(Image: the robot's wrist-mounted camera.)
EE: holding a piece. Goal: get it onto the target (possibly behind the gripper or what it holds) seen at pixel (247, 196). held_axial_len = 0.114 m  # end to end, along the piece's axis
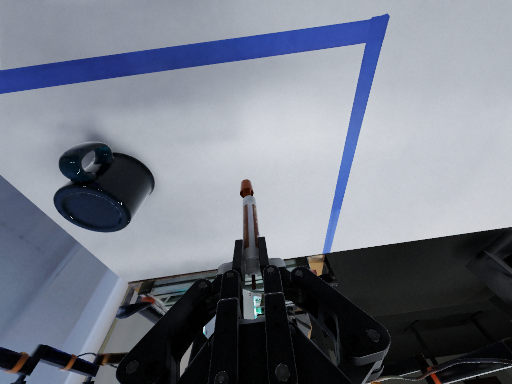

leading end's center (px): (249, 200)
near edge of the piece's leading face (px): (248, 195)
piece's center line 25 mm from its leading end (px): (249, 213)
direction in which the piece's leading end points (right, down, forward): [-0.06, -0.55, 0.83]
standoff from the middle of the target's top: 3 mm
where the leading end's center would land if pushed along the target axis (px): (249, 199)
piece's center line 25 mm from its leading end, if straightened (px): (250, 214)
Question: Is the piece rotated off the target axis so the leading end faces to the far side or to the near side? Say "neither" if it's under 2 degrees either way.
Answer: far side
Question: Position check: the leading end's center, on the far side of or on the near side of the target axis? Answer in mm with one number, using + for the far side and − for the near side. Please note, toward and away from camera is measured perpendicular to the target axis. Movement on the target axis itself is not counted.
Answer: 6
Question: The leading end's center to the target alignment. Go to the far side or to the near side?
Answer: near side
